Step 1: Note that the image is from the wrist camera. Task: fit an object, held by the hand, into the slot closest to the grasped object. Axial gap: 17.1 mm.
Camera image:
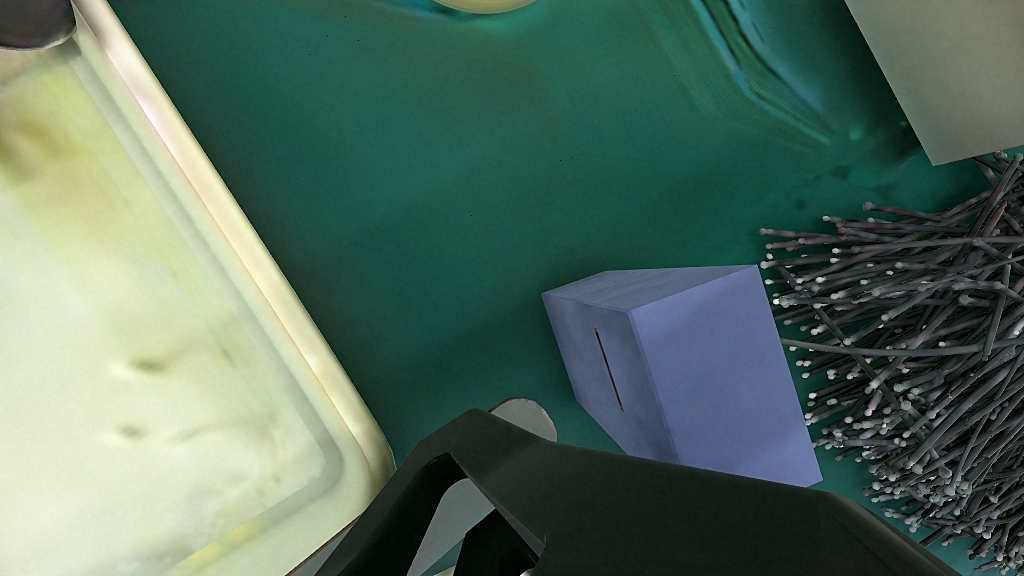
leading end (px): (547, 414)
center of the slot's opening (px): (608, 369)
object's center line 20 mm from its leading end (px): (468, 480)
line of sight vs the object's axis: 84.2 degrees
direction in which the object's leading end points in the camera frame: [0.78, -0.59, 0.21]
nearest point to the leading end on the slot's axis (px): (537, 396)
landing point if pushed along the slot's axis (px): (623, 385)
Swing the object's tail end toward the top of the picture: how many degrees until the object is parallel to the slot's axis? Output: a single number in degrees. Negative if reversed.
18.4
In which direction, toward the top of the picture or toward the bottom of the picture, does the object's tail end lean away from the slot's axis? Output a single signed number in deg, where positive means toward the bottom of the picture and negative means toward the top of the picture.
18.4
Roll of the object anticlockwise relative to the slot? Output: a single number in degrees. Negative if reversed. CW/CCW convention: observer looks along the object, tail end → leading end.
-9.2
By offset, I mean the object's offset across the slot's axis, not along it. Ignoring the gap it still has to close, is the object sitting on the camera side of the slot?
Yes
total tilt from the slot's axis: 18.5 degrees
